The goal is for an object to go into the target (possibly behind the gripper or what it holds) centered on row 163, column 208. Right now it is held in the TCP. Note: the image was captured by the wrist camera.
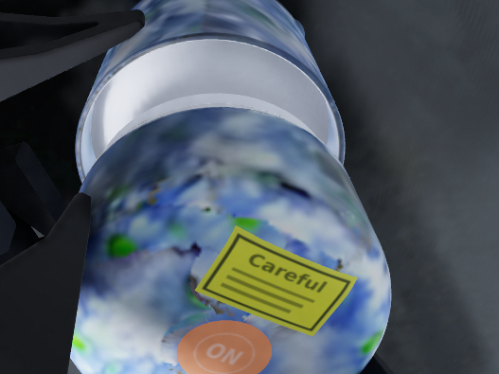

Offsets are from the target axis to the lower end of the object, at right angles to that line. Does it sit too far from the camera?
Yes.
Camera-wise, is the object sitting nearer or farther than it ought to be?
farther
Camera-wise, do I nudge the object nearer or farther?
nearer
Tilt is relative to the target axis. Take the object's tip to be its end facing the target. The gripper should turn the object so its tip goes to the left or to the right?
So the tip goes to the right.
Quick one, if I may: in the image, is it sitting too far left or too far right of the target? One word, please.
right
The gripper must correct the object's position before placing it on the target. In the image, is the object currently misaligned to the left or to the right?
To the right
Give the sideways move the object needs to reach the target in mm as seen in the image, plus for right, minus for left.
-1 mm
